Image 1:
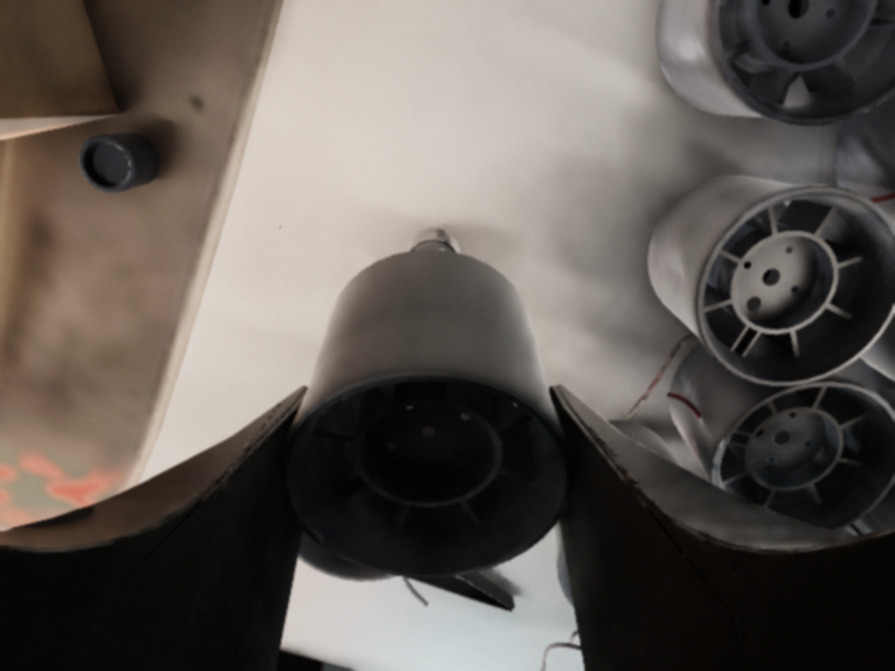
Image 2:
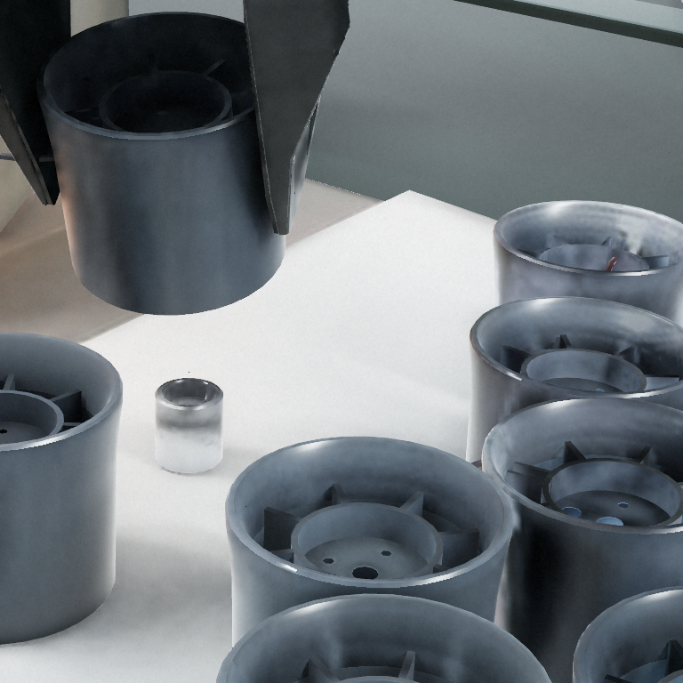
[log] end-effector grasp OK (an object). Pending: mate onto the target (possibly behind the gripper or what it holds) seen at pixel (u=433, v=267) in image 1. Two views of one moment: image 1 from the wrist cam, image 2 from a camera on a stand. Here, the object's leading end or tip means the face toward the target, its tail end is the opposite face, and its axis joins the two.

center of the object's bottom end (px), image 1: (430, 340)
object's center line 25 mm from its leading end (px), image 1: (428, 403)
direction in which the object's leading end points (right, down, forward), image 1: [-0.01, -0.57, 0.82]
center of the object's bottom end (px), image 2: (179, 250)
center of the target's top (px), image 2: (189, 392)
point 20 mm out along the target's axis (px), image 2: (189, 322)
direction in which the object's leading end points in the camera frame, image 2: [0.02, 0.78, 0.63]
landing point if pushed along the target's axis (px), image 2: (178, 405)
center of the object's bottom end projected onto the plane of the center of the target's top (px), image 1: (432, 292)
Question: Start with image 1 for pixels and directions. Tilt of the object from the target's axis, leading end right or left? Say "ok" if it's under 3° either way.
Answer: ok
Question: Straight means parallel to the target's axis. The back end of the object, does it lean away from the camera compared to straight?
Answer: Yes
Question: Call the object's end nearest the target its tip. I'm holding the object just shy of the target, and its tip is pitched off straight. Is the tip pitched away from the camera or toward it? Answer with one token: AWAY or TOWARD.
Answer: TOWARD
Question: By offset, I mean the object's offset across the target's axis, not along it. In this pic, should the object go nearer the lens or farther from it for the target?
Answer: Nearer
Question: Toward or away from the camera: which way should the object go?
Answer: Toward the camera
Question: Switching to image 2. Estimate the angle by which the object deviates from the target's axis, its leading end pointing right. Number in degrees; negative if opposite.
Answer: +4.5
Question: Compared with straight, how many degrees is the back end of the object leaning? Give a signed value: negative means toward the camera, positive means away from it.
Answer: -13.2°
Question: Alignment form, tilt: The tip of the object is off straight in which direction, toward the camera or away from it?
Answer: The tip is off straight by 13.2° away from the camera.
